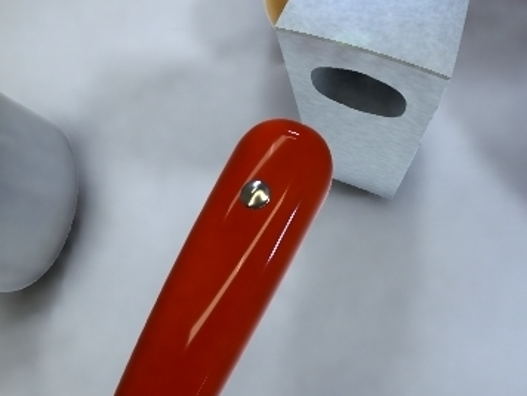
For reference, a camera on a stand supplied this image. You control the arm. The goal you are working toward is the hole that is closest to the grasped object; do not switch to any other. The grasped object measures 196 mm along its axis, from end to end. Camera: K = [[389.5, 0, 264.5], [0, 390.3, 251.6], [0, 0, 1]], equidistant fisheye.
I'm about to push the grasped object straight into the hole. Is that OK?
Not yet. Swing the grasped object's back end 5° to the right and 6° further from the camera, pivoting on its leading end. Shift the grasped object 7.0 mm to the right and 3.1 mm further from the camera. Then slide it straight in.
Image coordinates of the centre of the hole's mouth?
(357, 92)
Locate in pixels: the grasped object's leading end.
(303, 129)
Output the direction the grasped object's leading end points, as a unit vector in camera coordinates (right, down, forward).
[0.45, -0.88, 0.12]
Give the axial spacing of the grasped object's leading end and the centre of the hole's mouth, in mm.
12.8 mm
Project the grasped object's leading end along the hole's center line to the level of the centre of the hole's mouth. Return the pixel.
(326, 72)
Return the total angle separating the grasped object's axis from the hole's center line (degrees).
8°
